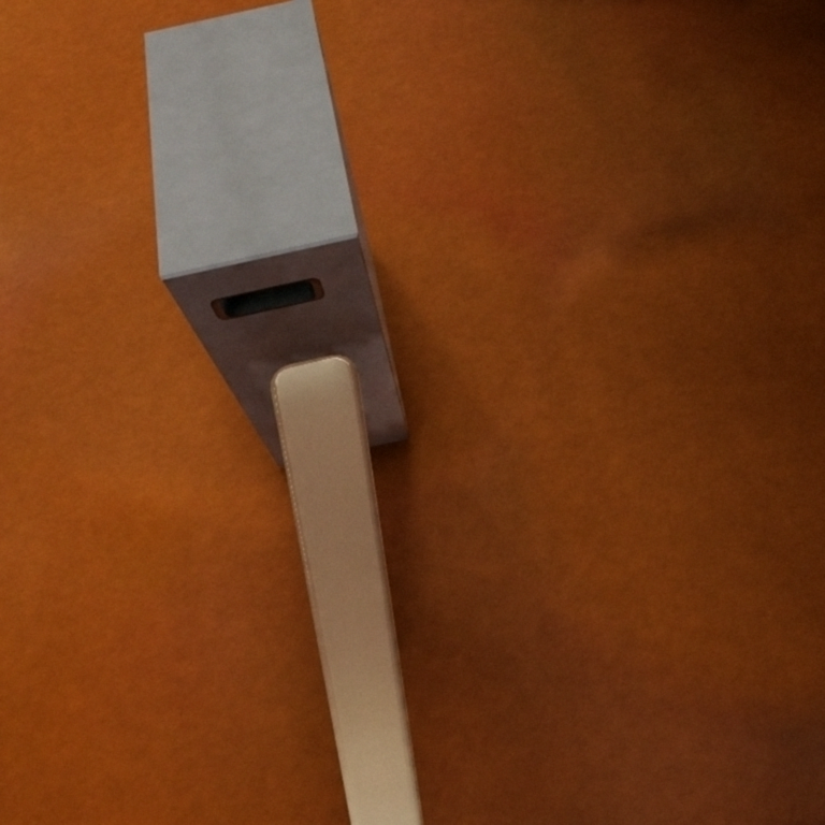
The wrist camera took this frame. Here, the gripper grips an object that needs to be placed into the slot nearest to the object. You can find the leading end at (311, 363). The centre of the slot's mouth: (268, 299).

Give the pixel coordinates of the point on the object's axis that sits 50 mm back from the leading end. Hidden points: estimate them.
(375, 746)
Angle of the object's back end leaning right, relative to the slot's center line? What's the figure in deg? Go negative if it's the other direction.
0.4
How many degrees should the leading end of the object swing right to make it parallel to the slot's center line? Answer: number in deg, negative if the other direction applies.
0.4
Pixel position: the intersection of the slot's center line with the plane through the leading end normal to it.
(277, 367)
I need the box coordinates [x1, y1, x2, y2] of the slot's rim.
[217, 280, 317, 318]
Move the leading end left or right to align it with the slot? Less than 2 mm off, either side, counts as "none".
Left
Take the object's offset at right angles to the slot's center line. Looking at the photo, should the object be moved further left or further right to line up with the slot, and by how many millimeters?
Further left, 4.7 mm
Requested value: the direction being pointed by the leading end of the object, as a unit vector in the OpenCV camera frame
[-0.19, -0.84, 0.50]
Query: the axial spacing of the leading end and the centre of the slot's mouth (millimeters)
11.4 mm
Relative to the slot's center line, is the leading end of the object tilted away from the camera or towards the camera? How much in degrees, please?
Away, 2.9°
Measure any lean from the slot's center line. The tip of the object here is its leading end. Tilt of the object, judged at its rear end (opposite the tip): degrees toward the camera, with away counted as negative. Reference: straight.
2.9°
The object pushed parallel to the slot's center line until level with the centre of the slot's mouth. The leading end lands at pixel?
(301, 296)
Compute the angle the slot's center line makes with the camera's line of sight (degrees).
53.8°
